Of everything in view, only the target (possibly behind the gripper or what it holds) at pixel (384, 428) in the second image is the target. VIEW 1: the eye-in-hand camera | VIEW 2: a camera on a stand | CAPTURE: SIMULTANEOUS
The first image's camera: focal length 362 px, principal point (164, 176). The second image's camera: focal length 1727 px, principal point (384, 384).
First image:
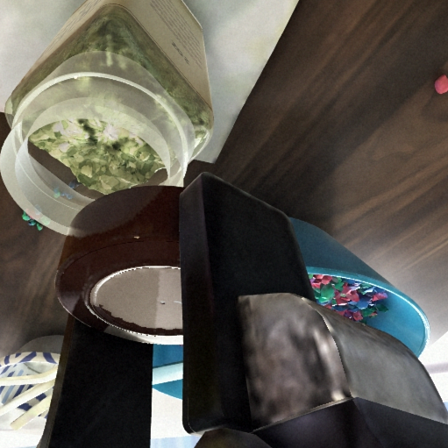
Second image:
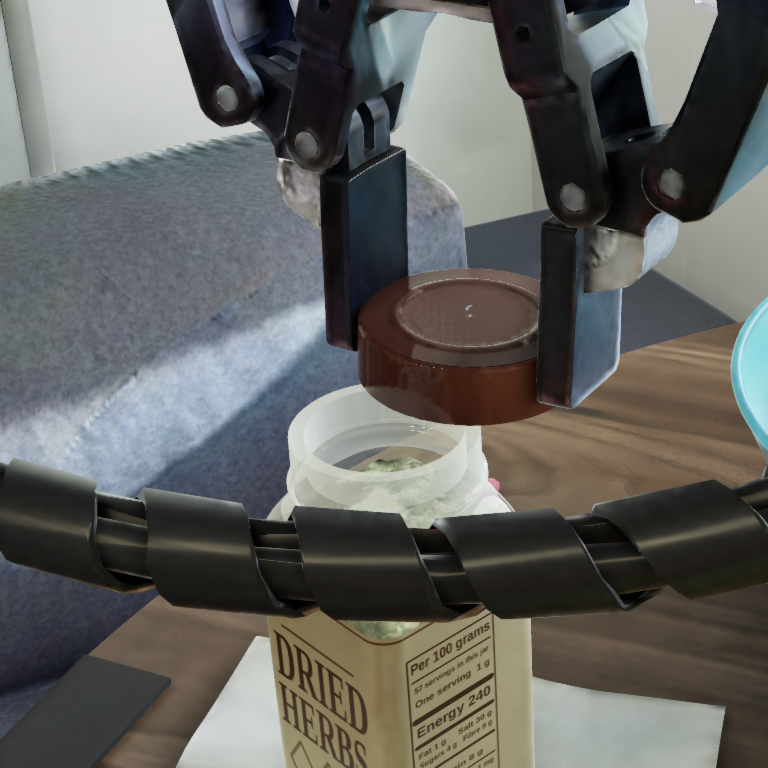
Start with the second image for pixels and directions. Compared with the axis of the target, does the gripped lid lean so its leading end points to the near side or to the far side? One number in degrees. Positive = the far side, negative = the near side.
0

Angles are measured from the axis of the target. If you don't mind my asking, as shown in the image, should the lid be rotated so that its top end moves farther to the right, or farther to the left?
Its top end should move 3° farther to the left.

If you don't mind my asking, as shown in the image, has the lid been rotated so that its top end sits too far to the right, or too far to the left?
Its top end sits 3° too far to the right.

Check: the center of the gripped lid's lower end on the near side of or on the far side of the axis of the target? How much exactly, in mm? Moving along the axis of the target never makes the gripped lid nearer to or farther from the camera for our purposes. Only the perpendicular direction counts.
Far side, 15.4 mm

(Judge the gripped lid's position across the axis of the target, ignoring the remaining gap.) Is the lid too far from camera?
Yes
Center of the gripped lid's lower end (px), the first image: (164, 252)
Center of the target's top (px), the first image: (93, 184)
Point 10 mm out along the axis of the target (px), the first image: (83, 219)
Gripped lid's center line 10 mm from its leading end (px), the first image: (162, 292)
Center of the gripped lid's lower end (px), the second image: (468, 370)
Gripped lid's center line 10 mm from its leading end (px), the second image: (469, 325)
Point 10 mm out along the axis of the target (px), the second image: (381, 383)
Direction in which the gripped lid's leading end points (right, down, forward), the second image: [0.00, 0.87, 0.49]
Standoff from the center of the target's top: 3.5 mm
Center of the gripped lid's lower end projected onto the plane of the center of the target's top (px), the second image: (469, 385)
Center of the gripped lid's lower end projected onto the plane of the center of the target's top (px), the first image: (165, 240)
